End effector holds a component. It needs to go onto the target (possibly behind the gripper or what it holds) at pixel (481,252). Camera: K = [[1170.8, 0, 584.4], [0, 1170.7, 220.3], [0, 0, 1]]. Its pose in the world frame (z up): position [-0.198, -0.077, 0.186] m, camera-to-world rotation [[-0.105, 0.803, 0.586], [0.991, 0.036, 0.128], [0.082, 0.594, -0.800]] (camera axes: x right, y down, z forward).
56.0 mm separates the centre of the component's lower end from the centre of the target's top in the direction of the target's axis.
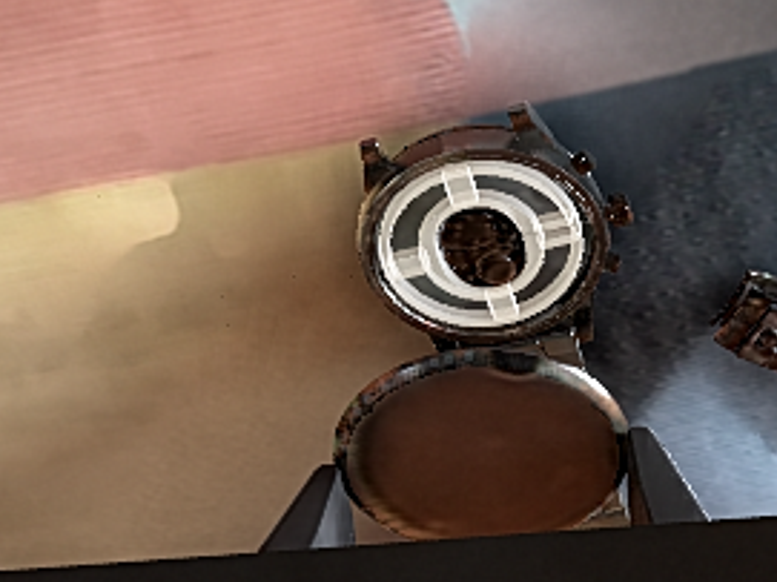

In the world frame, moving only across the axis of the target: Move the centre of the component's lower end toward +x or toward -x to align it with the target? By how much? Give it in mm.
10.3 mm +x
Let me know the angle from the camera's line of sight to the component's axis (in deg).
48
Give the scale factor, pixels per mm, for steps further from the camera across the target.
4.5
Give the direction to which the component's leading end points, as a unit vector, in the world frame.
[-0.02, 0.01, -1.00]
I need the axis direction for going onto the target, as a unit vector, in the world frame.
[0.00, 0.00, -1.00]
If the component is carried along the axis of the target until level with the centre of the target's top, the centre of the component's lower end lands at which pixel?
(479, 204)
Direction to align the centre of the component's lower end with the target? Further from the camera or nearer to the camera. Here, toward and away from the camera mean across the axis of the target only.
Further
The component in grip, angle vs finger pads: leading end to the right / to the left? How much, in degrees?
Hard to tell from this view: somewhere between 30° left and 6° right. I'd look again from closer, or from another side.
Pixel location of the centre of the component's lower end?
(483, 450)
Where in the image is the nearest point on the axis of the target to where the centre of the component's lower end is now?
(486, 502)
